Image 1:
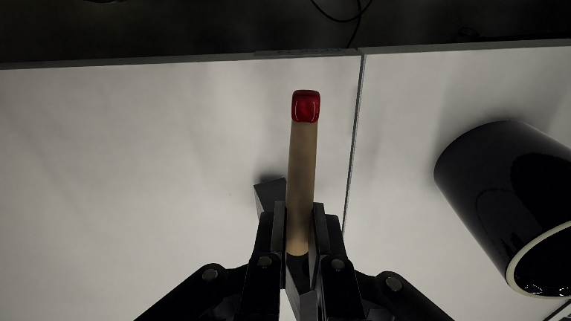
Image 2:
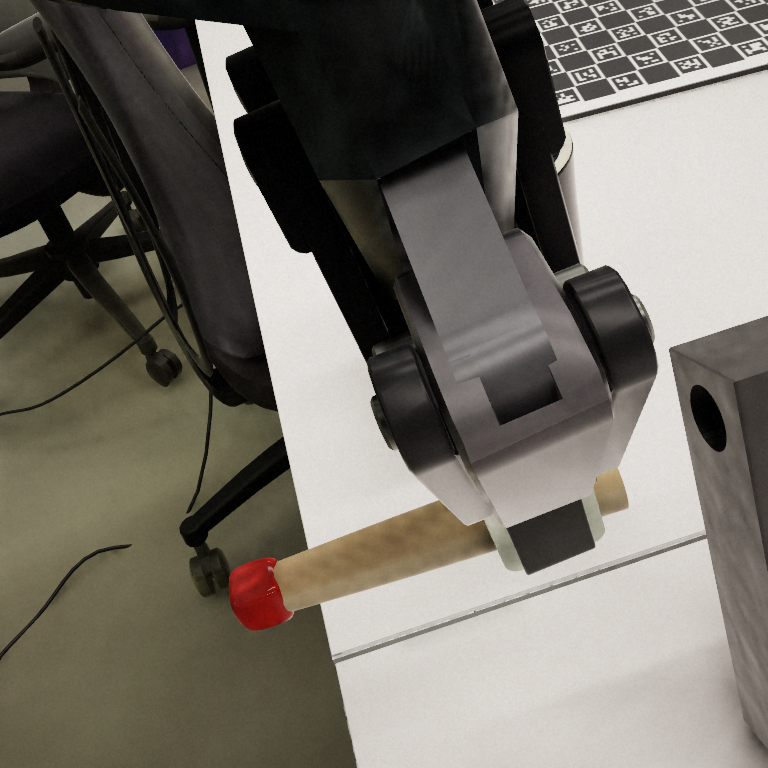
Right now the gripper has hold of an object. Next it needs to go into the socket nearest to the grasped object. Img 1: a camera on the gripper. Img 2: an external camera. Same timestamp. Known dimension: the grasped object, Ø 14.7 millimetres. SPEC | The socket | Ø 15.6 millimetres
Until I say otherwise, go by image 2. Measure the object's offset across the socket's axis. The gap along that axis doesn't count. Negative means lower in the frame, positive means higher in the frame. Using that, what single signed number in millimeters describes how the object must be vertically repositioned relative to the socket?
+5.1 mm

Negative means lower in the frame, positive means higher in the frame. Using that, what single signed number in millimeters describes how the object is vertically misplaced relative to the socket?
-5.1 mm

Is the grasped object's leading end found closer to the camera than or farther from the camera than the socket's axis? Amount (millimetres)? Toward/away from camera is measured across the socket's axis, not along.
10.1 mm closer

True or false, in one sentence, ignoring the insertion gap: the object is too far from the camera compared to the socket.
False, it is not too far from the camera.

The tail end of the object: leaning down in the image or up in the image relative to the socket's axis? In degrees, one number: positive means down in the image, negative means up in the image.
0

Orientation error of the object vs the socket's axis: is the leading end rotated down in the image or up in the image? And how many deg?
0°

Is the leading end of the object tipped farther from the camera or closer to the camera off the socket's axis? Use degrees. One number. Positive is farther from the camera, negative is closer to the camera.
-6

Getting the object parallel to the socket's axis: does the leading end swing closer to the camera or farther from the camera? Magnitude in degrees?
6° farther
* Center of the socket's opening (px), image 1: (314, 267)
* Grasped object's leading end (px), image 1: (296, 245)
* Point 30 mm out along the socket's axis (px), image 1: (315, 234)
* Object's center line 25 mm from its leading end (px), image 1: (298, 209)
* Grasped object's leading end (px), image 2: (614, 474)
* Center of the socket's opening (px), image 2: (707, 418)
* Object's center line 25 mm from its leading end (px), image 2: (500, 513)
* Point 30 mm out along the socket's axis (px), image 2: (580, 460)
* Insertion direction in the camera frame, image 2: [0.95, -0.31, 0.04]
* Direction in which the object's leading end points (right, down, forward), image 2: [0.94, -0.33, -0.07]
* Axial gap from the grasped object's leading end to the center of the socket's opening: 26.6 mm
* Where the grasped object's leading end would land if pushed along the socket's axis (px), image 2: (734, 435)
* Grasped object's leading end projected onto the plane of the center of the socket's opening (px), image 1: (297, 273)
